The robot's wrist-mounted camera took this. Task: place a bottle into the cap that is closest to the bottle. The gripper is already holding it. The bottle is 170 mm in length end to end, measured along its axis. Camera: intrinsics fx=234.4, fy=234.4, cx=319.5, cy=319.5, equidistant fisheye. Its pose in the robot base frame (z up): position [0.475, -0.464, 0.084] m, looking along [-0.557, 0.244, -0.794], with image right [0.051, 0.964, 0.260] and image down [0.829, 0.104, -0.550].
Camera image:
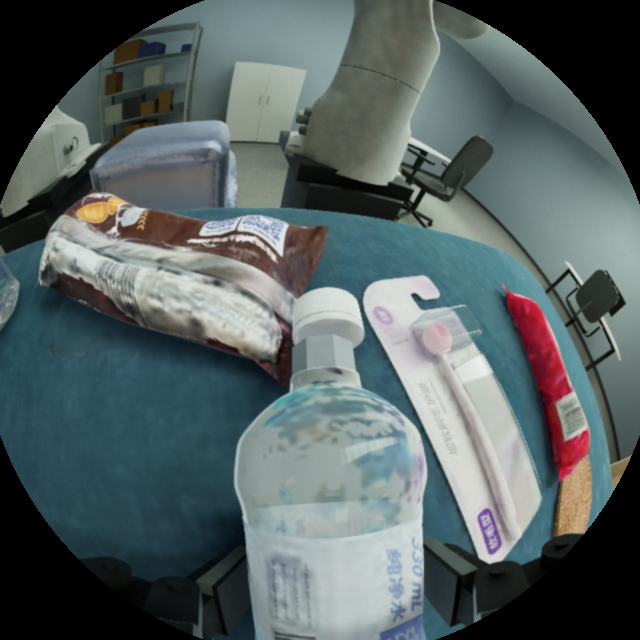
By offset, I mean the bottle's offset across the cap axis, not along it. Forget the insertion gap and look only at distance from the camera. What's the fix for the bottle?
Move it away from the camera.
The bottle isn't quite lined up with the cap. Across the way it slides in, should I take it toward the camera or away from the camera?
away
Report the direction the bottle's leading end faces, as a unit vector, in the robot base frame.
[-1.00, 0.01, -0.03]
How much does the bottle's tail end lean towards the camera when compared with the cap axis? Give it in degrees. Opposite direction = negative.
+1
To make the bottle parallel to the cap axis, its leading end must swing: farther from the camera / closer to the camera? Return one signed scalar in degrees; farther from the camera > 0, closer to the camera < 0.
-1
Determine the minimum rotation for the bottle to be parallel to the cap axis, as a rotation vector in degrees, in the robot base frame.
[0, 0, 1]
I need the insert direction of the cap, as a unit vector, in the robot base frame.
[-1.00, 0.00, -0.03]
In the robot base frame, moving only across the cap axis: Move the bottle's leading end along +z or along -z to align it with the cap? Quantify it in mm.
-z, 1 mm
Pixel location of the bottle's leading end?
(323, 350)
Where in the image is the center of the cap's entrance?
(328, 339)
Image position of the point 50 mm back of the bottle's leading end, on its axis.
(331, 481)
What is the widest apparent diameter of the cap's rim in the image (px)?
66 px
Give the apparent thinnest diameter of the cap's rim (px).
34 px
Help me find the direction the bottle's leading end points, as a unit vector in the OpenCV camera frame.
[-0.05, -0.81, 0.59]
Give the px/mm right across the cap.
2.4
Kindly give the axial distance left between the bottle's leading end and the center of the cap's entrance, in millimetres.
6 mm
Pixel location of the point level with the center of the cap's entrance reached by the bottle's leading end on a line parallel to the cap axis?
(322, 338)
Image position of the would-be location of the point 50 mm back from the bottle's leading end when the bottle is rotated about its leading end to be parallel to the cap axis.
(332, 481)
